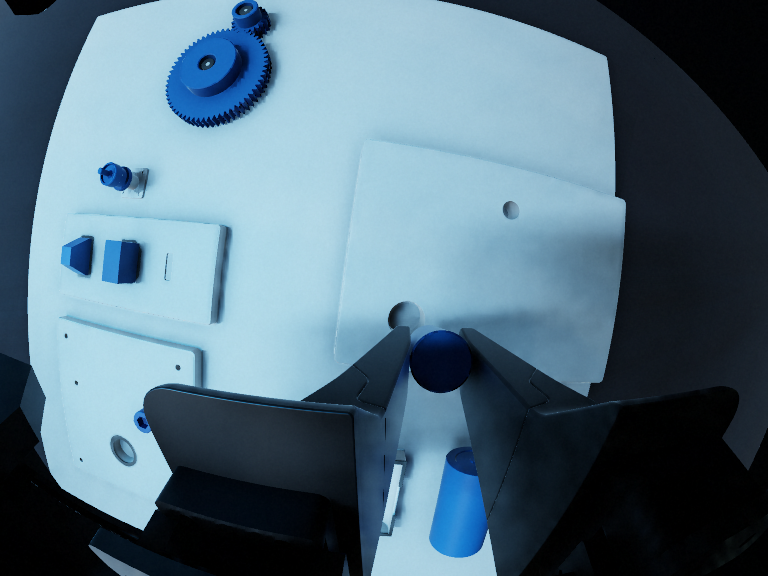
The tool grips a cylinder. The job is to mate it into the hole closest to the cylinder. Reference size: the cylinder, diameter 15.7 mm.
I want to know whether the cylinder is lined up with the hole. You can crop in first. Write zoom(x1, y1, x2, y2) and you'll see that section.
zoom(370, 260, 520, 410)
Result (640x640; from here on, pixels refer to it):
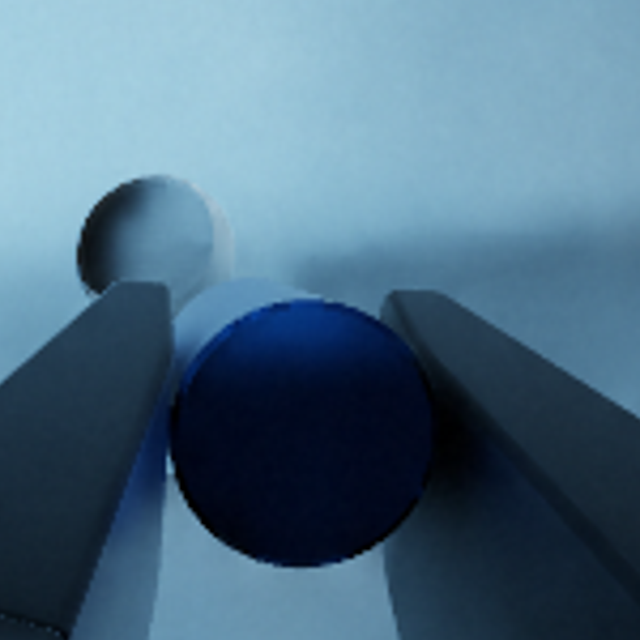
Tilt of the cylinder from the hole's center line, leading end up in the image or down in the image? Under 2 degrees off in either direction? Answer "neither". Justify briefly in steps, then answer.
Leading end at (249, 364)
30 mm back along its center line: (277, 400)
If it were straight, that would be at (326, 455)
The difference has a component of 54.6 px up in the image
At about 13.72 px/mm, that's 54.6 / 13.72 = 4.0 mm
Its back end leans asin(4.0 / 30) = 8° that way, so its leading end points down in the image
Final answer: Down
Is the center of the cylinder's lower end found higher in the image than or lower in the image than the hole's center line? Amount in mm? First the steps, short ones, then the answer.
Leading end at (249, 364), hole at (156, 255)
Gap along the axis ≈ 27.4 mm
Pushed straight in, it lands at (202, 310)
Its miss has a component of 55.8 px down in the image
Scale that way ≈ 9.19 px/mm
Offset = 55.8 / 9.19 = 6.1 mm
Final answer: Lower, 6.1 mm
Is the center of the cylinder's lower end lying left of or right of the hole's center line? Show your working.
Leading end at (249, 364), hole at (156, 255)
Gap along the axis ≈ 27.4 mm
Pushed straight in, it lands at (202, 310)
Its miss has a component of 46.9 px right
Scale that way ≈ 9.23 px/mm
Offset = 46.9 / 9.23 = 5.1 mm
Final answer: Right
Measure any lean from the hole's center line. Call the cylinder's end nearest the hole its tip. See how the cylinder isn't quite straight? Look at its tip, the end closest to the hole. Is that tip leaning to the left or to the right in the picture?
Right
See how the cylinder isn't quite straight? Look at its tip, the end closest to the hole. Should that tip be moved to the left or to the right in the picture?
Left
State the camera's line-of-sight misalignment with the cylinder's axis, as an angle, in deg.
6 degrees
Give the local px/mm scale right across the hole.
9.3
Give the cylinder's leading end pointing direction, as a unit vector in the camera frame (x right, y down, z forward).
[0.06, 0.08, 1.00]
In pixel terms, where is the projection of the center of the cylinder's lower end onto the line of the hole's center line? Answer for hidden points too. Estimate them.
(194, 299)
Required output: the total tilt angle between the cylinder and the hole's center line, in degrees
10 degrees
